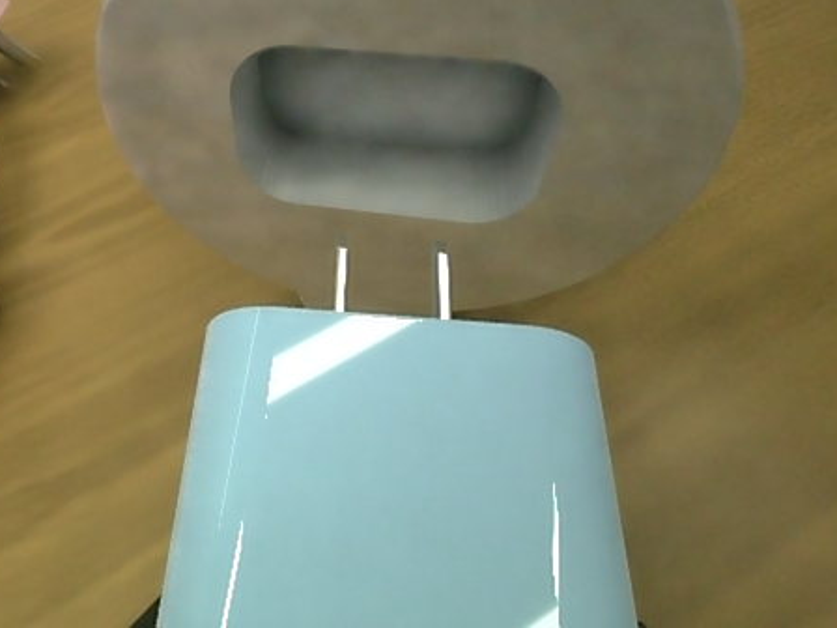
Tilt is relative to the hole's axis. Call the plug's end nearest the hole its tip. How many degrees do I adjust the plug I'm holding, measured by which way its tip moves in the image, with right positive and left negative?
5°
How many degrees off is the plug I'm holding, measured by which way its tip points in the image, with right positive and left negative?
-5°
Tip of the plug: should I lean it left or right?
Right.
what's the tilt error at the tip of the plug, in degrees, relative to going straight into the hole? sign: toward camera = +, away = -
+10°
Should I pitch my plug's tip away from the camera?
Yes.
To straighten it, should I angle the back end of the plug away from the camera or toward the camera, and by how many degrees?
Toward the camera, 10 degrees
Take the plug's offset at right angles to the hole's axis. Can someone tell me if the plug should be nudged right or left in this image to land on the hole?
It should be nudged left.
